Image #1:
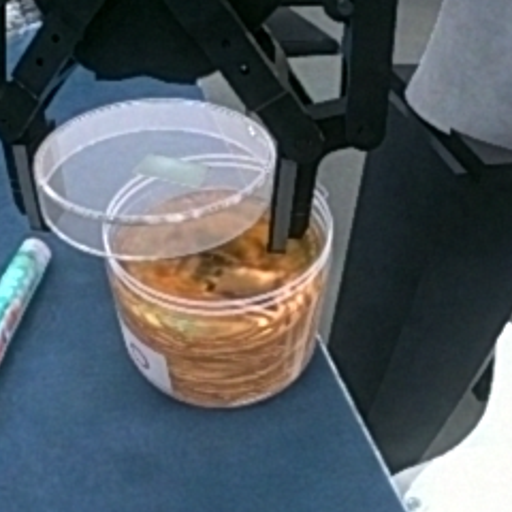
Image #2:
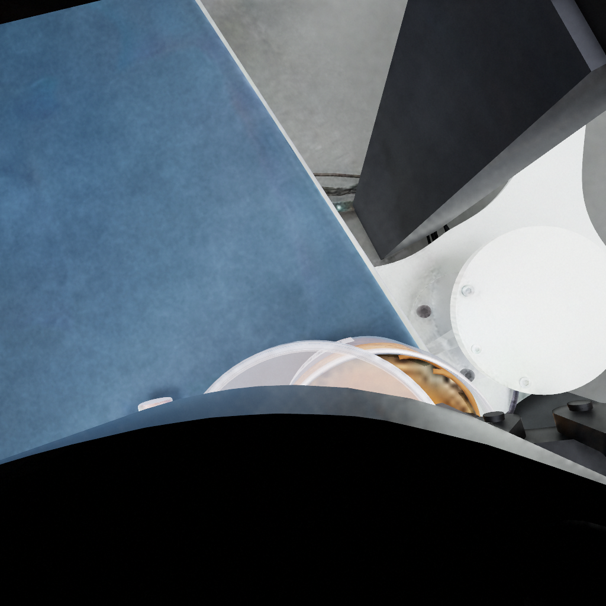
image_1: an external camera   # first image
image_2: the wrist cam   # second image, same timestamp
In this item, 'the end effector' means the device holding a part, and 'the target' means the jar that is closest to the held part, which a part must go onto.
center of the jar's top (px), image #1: (217, 215)
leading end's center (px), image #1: (155, 182)
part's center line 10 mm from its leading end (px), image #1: (154, 157)
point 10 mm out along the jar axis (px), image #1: (216, 192)
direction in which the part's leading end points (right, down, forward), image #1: [-0.13, 0.81, 0.58]
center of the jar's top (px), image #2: (388, 471)
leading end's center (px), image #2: (315, 473)
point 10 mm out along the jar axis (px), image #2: (393, 484)
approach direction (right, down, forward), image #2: [0.05, 0.02, 1.00]
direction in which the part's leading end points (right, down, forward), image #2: [0.04, 0.08, 1.00]
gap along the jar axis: 7.3 mm
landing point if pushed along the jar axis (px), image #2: (315, 464)
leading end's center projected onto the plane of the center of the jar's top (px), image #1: (157, 199)
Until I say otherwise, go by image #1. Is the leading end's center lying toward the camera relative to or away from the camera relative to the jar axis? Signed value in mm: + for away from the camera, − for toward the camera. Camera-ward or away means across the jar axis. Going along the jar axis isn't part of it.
11.7
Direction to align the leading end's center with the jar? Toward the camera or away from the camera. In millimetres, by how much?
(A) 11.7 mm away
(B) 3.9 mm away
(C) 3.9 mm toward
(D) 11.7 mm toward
D
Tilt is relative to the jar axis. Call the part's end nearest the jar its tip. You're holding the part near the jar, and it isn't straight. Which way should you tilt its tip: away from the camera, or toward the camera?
away
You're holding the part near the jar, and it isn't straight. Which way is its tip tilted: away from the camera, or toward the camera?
toward
